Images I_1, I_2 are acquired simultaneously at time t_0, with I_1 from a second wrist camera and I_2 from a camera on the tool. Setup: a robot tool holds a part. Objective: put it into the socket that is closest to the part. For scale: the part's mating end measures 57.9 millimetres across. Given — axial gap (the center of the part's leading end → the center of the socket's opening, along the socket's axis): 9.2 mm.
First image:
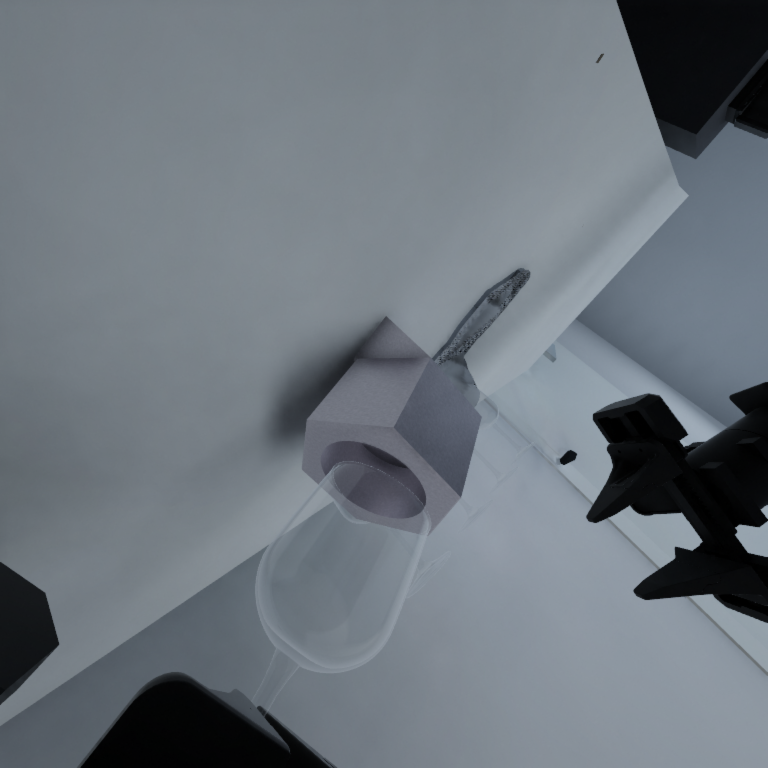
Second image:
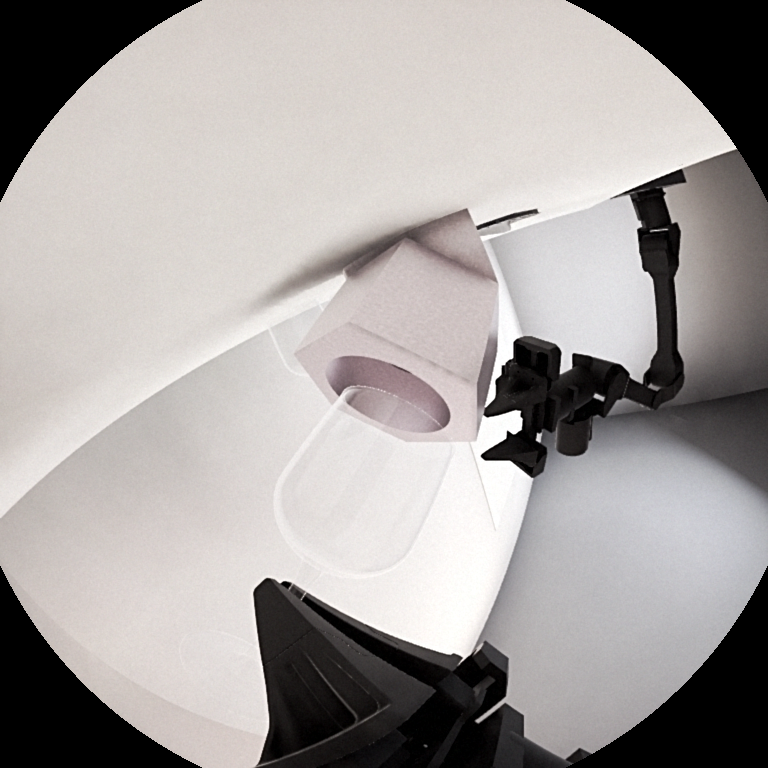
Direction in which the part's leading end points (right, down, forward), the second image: [0.48, -0.76, 0.44]
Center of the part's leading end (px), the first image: (379, 499)
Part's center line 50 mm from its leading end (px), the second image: (335, 529)
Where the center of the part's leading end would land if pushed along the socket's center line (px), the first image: (386, 484)

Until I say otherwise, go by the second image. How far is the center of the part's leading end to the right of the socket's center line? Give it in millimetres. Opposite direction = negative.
9

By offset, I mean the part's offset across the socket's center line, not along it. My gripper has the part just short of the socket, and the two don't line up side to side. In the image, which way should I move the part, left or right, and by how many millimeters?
Left, 9 mm
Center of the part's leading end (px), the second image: (397, 425)

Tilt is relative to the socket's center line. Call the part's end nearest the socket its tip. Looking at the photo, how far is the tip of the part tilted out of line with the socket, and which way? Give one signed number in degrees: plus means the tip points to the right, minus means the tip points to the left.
7°
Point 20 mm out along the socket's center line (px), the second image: (367, 439)
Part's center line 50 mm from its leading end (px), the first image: (316, 606)
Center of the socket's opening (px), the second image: (385, 399)
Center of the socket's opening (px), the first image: (370, 482)
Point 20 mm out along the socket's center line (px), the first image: (353, 516)
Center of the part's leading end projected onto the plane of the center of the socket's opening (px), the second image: (404, 408)
